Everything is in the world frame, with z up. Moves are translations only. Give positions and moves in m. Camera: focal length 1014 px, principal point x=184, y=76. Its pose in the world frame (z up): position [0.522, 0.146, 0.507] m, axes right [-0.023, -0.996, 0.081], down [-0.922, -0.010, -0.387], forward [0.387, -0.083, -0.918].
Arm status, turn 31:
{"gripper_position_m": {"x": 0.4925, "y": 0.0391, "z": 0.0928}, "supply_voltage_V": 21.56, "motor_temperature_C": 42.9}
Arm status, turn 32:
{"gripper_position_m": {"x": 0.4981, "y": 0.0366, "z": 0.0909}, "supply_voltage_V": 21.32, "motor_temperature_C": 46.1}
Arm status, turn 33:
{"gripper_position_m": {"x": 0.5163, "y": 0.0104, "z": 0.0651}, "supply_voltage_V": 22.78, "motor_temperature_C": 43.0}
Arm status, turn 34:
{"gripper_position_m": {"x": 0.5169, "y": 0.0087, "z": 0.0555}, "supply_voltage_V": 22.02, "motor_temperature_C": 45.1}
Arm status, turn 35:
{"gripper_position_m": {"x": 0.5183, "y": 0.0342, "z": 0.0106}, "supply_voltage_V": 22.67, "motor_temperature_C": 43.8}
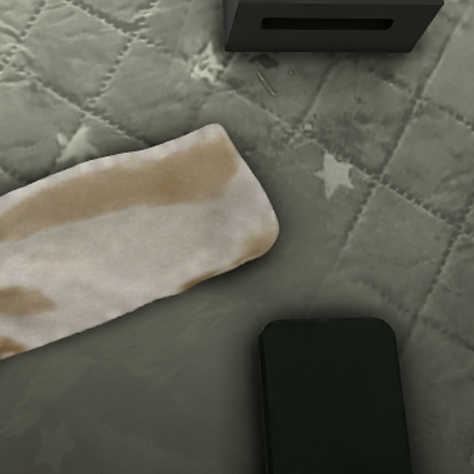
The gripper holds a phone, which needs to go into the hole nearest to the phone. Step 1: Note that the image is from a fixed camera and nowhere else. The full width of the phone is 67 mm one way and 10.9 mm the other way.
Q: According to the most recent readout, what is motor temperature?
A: 43.8 C
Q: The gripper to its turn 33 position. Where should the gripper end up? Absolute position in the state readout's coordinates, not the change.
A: {"x": 0.5163, "y": 0.0104, "z": 0.0651}
